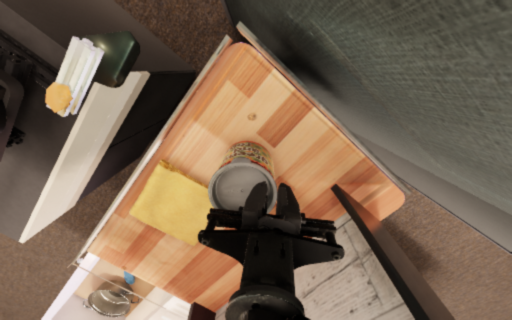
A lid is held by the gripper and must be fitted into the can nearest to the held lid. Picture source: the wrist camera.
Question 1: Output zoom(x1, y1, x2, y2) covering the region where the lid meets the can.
zoom(200, 110, 320, 230)
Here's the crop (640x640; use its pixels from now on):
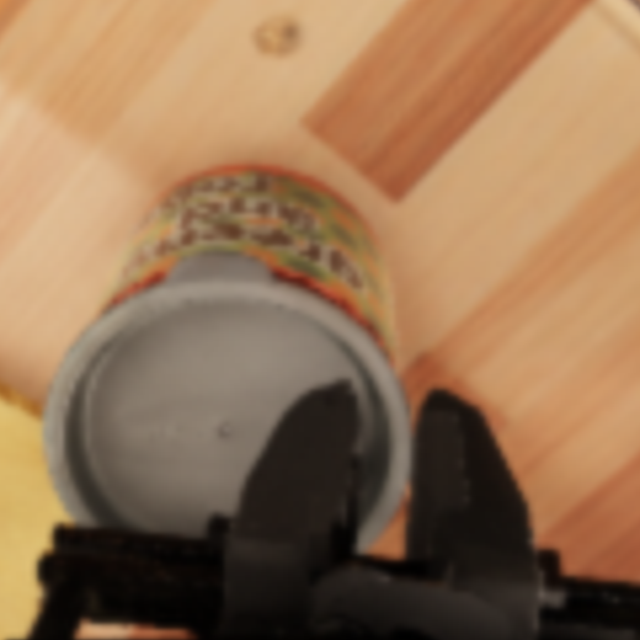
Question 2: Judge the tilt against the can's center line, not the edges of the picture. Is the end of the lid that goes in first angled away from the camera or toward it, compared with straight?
away
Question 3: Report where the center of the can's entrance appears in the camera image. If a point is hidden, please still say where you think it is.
[233, 414]
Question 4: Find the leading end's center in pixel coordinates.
[231, 430]
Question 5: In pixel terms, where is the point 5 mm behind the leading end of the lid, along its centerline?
[228, 444]
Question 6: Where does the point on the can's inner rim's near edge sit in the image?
[257, 266]
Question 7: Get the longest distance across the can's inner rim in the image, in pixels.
325
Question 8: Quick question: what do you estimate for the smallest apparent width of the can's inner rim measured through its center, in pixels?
277
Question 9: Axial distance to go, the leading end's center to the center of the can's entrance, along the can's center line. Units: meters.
0.0055 m
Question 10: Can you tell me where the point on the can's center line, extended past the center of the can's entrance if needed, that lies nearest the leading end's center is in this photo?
[231, 430]
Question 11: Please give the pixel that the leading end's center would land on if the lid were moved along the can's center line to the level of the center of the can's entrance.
[233, 414]
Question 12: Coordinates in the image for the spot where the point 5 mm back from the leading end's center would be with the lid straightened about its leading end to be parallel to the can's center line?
[228, 446]
